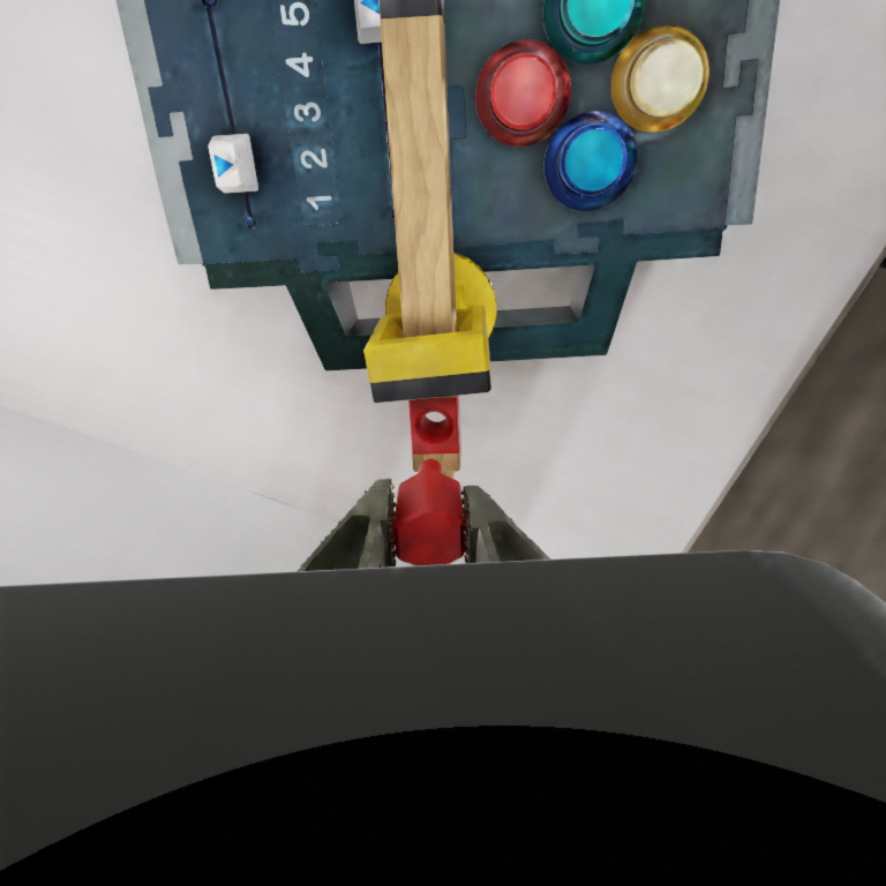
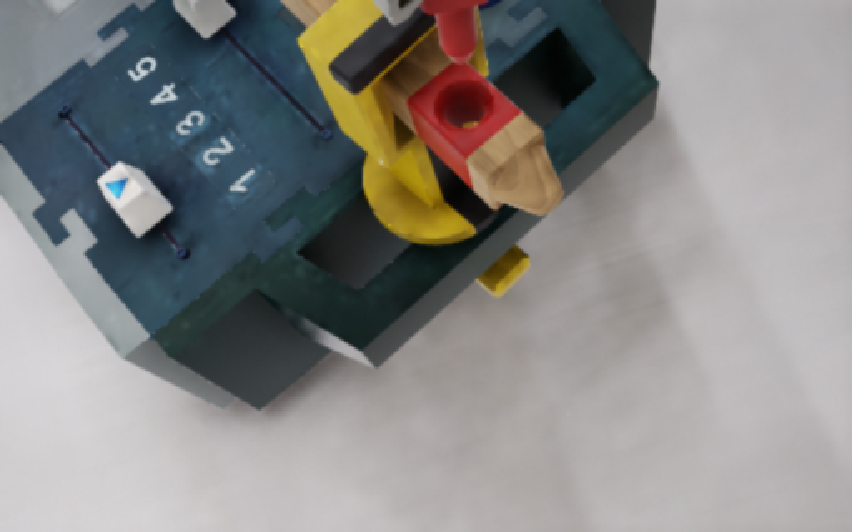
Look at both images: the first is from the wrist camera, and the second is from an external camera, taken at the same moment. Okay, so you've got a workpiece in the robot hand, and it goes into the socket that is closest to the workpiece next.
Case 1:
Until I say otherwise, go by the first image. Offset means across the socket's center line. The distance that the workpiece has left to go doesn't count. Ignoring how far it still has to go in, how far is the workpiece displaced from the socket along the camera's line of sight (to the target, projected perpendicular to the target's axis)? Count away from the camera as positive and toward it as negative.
+3.1 mm
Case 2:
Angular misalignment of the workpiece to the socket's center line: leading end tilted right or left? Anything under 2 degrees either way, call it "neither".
left
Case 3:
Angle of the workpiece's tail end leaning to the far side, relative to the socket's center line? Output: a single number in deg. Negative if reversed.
-1
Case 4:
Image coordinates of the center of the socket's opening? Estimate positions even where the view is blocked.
[433, 426]
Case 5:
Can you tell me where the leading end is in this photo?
[430, 462]
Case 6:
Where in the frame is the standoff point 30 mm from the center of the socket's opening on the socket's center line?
[427, 468]
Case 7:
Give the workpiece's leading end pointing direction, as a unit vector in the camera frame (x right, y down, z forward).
[-0.01, -0.41, 0.91]
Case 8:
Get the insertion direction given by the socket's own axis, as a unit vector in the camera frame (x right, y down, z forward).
[0.05, -0.42, 0.90]
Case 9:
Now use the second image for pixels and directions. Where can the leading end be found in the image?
[461, 58]
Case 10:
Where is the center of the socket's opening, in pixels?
[463, 105]
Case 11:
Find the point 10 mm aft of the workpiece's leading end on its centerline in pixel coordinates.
[456, 23]
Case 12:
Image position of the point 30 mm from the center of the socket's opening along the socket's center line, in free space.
[442, 15]
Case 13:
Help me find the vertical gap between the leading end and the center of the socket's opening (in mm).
19.9 mm
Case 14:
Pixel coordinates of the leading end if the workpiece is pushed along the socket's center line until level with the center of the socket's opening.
[473, 114]
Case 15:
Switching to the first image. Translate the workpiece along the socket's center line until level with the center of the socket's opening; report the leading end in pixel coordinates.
[434, 435]
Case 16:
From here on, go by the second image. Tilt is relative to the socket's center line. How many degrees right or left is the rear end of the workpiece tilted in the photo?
3° right.
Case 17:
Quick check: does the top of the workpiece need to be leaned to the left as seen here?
Yes.
